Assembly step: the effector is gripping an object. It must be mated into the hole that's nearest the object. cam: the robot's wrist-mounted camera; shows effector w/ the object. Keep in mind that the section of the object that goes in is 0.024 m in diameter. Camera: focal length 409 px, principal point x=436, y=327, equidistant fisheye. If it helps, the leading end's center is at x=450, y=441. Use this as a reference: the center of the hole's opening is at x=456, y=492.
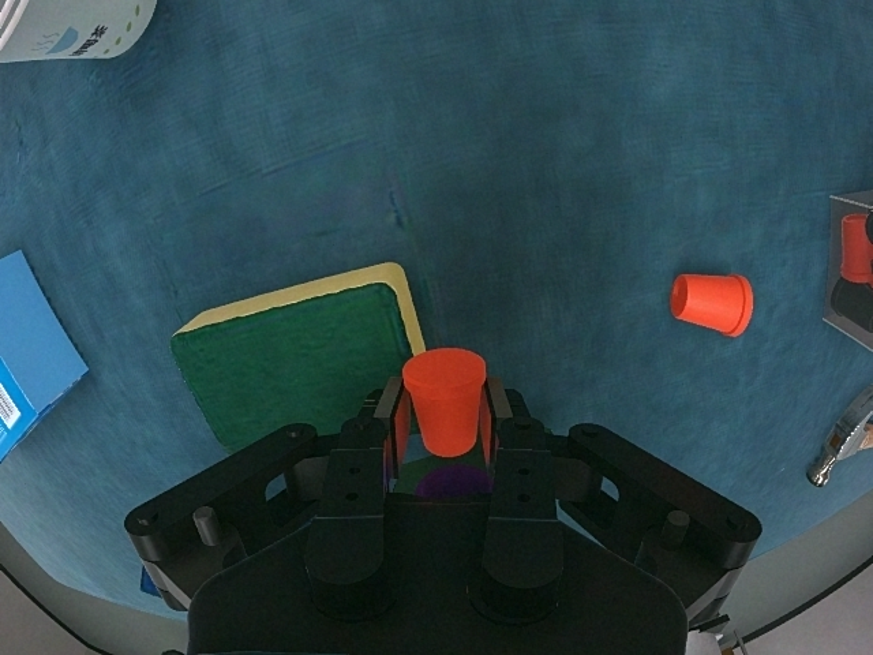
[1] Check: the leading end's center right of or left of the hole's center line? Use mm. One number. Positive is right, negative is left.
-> -0.8

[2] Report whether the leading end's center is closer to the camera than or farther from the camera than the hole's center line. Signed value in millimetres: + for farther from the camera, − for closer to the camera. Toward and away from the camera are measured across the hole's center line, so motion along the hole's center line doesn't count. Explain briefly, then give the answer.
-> Leading end at x=450, y=441, hole at x=456, y=492
Gap along the axis ≈ 17.9 mm
Pushed straight in, it lands at x=452, y=473
Its miss has a component of 19.2 px farther from the camera
Scale that way ≈ 1.73 px/mm
Offset = 19.2 / 1.73 = 11.1 mm
Final answer: 11.1

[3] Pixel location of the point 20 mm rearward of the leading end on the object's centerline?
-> x=446, y=398

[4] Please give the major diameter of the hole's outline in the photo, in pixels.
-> 70

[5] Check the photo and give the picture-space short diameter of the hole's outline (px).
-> 50

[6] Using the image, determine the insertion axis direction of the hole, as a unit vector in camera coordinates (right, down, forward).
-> [0.08, 0.91, 0.41]

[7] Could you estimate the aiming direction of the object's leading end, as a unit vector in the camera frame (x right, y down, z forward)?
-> [0.08, 0.92, 0.38]

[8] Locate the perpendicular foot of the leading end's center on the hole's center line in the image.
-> x=453, y=460

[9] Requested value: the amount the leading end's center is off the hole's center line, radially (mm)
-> 11.2
